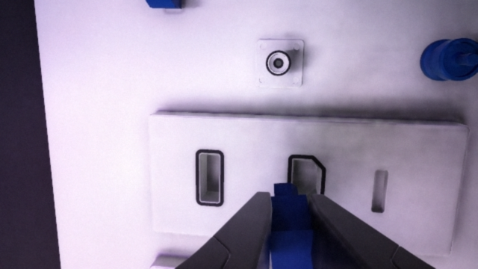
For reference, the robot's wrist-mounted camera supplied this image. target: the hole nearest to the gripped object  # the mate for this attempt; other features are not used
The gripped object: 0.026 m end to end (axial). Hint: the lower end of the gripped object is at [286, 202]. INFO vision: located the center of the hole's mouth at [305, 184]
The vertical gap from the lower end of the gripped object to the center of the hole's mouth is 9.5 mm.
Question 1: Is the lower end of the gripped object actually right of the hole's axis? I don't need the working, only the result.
no
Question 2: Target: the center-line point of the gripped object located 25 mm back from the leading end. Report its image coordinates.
[292, 255]
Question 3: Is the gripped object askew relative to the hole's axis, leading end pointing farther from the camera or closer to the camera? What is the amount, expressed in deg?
closer, 15.1°
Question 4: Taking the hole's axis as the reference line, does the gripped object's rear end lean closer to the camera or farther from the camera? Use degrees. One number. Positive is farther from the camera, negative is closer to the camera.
15.1
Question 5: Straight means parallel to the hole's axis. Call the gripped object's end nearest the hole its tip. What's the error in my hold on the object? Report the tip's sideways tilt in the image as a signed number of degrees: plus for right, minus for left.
-2.6°
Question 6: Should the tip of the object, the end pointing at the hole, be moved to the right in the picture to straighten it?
Yes
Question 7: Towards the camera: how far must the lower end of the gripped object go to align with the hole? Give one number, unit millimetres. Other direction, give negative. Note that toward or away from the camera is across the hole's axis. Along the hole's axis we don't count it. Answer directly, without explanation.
3.0
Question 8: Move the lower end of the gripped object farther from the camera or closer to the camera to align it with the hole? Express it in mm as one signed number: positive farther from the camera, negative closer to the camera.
-3.0
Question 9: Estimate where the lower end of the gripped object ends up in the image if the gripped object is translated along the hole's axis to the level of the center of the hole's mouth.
[286, 192]
